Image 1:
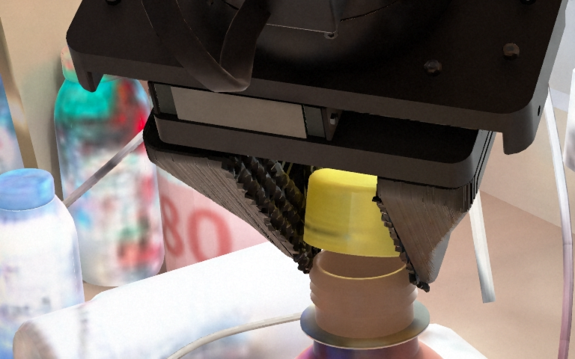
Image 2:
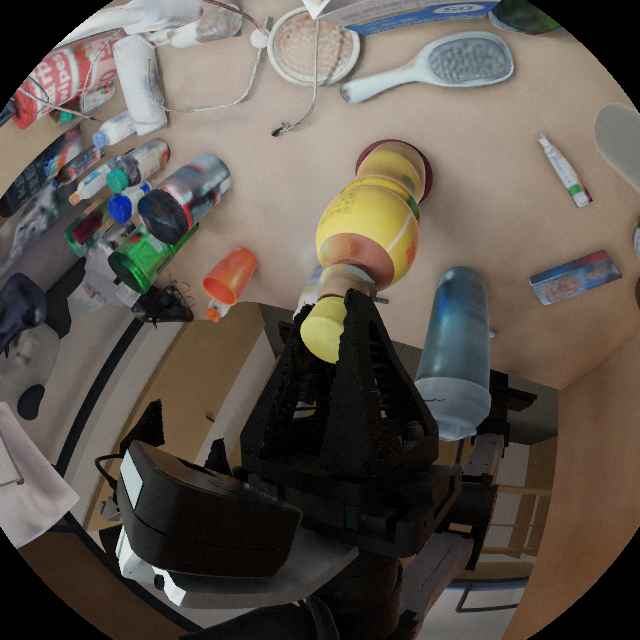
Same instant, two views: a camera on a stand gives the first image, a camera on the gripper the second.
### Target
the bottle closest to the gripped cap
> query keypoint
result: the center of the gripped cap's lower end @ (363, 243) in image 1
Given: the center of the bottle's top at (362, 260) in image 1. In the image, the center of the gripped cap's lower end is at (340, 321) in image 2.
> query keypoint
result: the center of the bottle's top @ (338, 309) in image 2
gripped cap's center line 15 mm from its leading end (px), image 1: (368, 184)
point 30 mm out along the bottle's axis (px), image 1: (358, 147)
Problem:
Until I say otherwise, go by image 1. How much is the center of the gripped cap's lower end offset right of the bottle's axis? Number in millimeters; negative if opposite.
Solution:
0.4
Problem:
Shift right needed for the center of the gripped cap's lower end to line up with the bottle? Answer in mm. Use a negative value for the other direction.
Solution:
-0.4
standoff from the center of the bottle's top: 5.9 mm
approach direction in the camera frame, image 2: [0.35, -0.78, 0.52]
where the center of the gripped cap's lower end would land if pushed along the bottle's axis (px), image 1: (364, 265)
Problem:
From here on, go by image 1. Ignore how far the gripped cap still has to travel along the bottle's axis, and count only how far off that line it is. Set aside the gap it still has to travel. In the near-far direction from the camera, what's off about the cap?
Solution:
It's too near the camera.
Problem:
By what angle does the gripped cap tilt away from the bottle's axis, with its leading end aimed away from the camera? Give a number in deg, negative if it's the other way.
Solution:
-12
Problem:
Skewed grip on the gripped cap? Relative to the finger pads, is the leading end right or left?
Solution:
right
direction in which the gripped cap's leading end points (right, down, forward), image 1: [-0.07, 0.98, 0.17]
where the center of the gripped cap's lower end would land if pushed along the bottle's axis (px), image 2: (344, 312)
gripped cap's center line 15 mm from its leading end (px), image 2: (328, 340)
